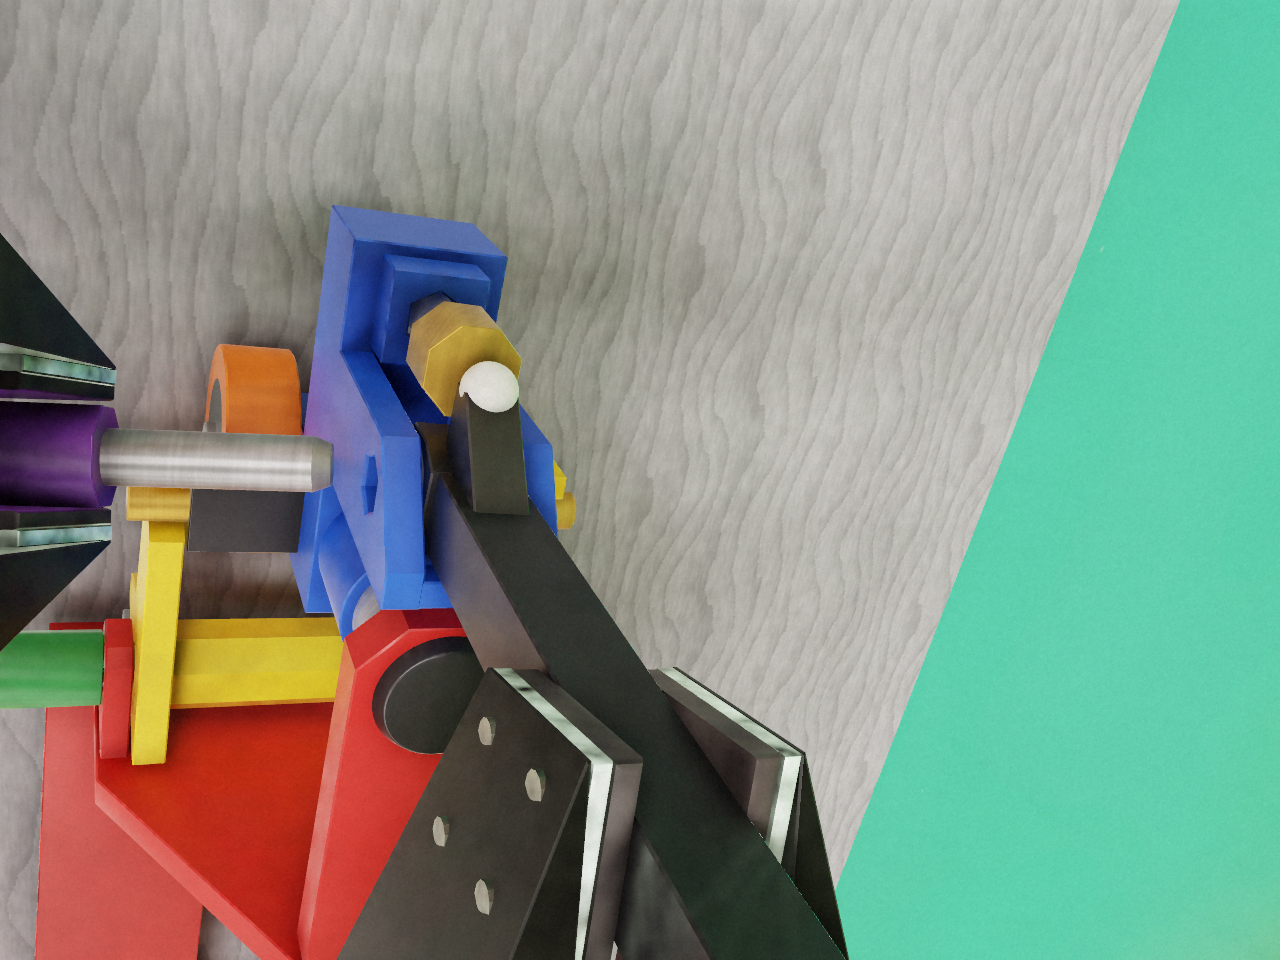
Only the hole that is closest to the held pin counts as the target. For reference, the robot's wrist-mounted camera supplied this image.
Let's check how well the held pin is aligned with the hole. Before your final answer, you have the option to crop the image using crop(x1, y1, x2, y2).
crop(150, 250, 560, 660)
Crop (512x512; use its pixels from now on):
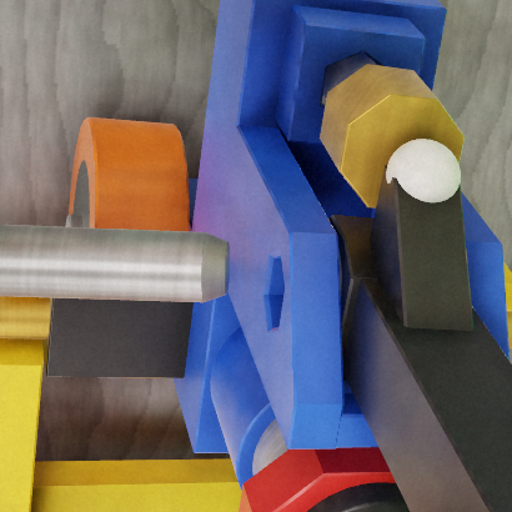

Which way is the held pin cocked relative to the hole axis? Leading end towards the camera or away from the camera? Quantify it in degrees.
16 degrees towards

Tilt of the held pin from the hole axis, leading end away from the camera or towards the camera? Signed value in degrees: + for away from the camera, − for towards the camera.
-16

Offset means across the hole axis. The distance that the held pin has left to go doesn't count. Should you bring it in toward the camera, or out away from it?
Out away from it

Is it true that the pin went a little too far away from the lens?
No

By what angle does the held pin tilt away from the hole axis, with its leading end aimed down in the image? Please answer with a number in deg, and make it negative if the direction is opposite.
-1

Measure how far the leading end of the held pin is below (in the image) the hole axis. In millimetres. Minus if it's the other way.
-2
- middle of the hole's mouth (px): (274, 291)
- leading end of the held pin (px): (227, 268)
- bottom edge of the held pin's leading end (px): (226, 299)
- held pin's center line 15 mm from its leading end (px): (90, 263)
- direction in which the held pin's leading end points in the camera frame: [0.99, 0.03, 0.17]
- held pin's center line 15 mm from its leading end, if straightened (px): (89, 261)
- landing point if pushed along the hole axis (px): (280, 270)
